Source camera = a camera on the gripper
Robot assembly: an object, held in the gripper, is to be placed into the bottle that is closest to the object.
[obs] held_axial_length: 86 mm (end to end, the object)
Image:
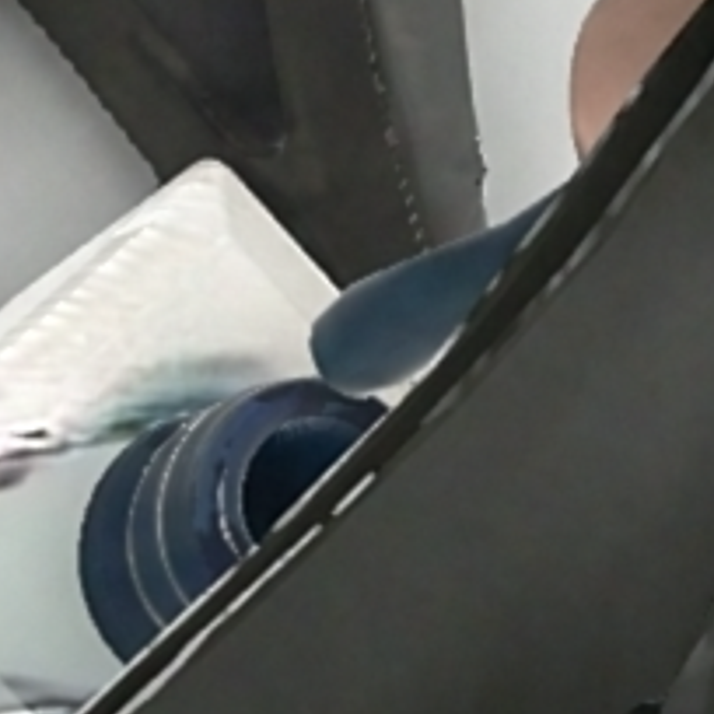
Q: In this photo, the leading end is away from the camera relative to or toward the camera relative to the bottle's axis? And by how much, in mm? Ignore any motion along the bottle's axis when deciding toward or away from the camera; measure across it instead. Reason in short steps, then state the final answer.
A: Leading end at (336, 357), bottle at (326, 496)
Gap along the axis ≈ 10.3 mm
Pushed straight in, it lands at (241, 413)
Its miss has a component of 38.9 px toward the camera
Scale that way ≈ 21.03 px/mm
Offset = 38.9 / 21.03 = 1.8 mm
So: 1.8 mm toward
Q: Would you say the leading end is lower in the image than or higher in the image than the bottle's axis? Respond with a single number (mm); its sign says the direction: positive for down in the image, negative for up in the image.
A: -5.2
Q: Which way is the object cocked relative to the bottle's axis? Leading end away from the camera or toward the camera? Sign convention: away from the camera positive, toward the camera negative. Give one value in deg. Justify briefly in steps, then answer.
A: If it were straight, the object would be seen about 28° from end-on
It's seen about 41° from end-on
Its back end leans 41 - 28 = 13° away from the camera, so its leading end points toward the camera
So: -13
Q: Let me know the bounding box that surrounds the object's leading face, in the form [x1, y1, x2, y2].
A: [293, 308, 379, 405]
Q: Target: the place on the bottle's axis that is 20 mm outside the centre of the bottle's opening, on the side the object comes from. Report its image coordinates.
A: (530, 389)
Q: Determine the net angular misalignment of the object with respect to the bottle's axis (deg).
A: 13
